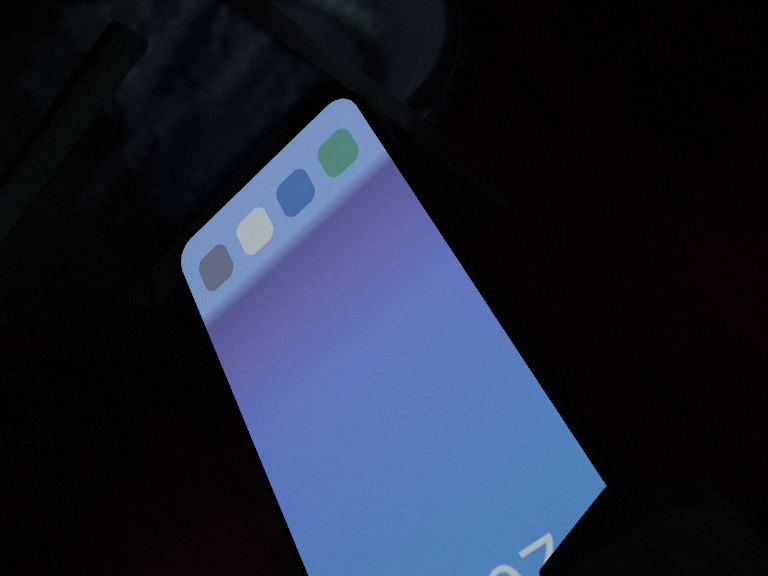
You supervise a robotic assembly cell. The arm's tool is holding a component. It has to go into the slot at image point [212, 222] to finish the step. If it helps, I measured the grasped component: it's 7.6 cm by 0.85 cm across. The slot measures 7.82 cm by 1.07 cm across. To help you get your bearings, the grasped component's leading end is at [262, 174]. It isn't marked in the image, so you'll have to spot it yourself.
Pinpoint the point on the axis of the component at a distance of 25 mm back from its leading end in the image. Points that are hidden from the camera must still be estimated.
[295, 235]

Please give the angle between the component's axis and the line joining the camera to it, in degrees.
49 degrees

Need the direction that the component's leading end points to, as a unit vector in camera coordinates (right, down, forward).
[-0.43, -0.75, 0.50]

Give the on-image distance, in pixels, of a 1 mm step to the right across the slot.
3.3

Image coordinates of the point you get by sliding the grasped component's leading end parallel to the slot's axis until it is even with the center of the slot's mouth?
[260, 167]

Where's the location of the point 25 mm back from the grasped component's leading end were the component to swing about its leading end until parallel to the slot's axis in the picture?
[283, 229]

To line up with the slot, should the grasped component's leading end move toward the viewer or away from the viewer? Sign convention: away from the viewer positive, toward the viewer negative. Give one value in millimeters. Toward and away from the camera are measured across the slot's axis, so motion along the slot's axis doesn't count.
+15.0

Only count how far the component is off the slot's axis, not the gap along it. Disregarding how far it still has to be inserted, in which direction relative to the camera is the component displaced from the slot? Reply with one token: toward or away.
toward

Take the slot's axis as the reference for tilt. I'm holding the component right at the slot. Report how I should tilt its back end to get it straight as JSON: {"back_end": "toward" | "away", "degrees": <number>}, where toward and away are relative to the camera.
{"back_end": "toward", "degrees": 9}

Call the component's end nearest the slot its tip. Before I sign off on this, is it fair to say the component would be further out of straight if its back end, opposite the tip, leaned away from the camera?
Yes

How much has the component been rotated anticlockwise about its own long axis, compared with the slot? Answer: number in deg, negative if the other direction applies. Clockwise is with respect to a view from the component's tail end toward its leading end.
-5

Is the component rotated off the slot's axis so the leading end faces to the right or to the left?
left

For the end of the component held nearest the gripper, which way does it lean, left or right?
right
